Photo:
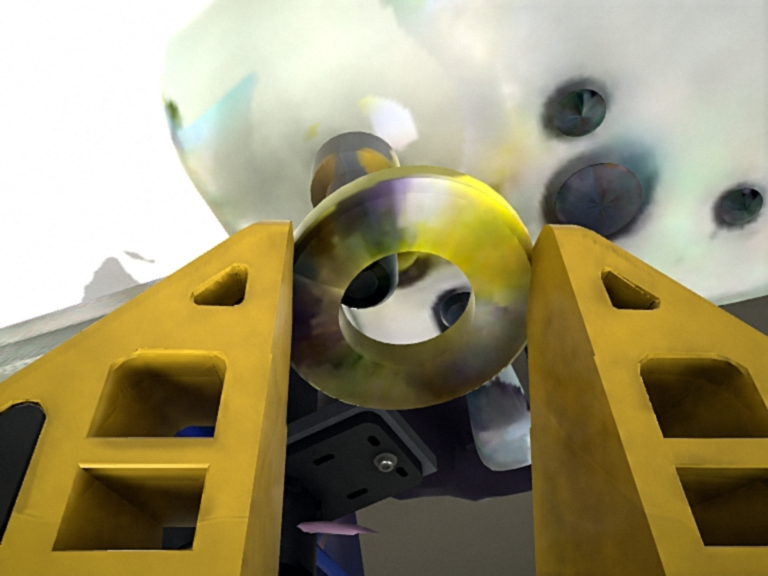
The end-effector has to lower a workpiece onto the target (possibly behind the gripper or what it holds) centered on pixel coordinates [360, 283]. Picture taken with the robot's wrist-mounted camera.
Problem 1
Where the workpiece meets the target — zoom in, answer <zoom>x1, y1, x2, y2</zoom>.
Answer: <zoom>220, 60, 600, 440</zoom>
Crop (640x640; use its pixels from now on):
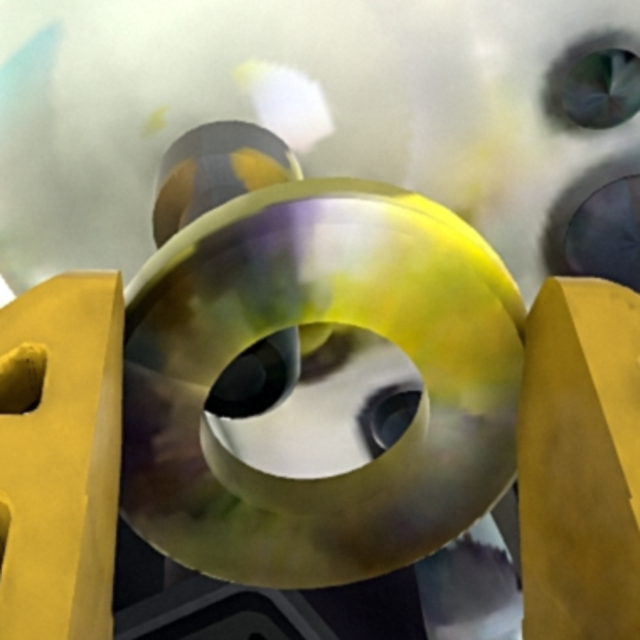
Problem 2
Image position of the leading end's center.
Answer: [307, 384]
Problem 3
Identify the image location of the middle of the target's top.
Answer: [236, 375]
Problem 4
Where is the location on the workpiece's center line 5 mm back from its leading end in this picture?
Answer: [311, 418]
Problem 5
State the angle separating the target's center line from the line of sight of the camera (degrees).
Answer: 37°
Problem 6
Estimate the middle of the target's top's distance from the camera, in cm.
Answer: 11.8 cm
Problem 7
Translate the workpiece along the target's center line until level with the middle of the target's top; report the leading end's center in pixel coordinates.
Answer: [305, 354]
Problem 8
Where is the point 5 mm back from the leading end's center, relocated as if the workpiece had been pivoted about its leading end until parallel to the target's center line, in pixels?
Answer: [311, 423]
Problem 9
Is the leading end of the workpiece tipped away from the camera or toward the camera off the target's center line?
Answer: Away
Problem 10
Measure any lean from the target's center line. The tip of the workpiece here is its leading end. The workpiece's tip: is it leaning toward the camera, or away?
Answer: away
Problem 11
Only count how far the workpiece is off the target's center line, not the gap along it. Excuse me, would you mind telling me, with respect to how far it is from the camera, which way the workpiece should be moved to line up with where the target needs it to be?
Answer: Farther from the camera
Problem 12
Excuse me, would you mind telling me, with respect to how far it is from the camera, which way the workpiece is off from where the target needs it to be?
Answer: Too near the camera
